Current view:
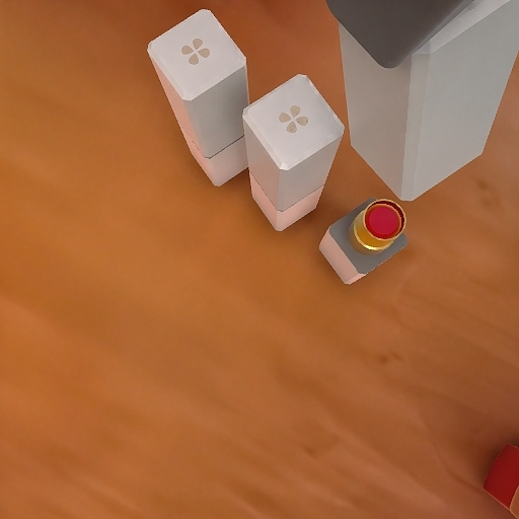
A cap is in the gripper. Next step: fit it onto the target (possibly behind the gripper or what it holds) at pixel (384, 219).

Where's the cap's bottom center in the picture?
[414, 144]
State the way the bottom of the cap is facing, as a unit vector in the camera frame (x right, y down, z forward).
[0.24, 0.34, 0.91]
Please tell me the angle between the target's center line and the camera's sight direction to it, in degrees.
19°
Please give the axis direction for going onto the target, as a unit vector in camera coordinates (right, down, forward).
[0.02, 0.15, 0.99]
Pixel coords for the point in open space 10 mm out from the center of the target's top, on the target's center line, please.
[393, 211]
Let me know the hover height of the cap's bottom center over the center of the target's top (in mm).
40.3 mm
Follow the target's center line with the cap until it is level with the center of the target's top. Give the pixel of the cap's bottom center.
[374, 196]
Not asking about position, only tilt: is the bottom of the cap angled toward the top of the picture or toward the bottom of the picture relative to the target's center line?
Down
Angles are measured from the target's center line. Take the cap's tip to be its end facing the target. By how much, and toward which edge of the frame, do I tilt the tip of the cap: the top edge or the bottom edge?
11° toward the top edge
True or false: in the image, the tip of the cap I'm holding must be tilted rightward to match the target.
False
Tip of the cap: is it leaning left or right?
Right.
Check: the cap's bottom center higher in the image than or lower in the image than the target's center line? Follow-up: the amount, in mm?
Higher, 7.4 mm
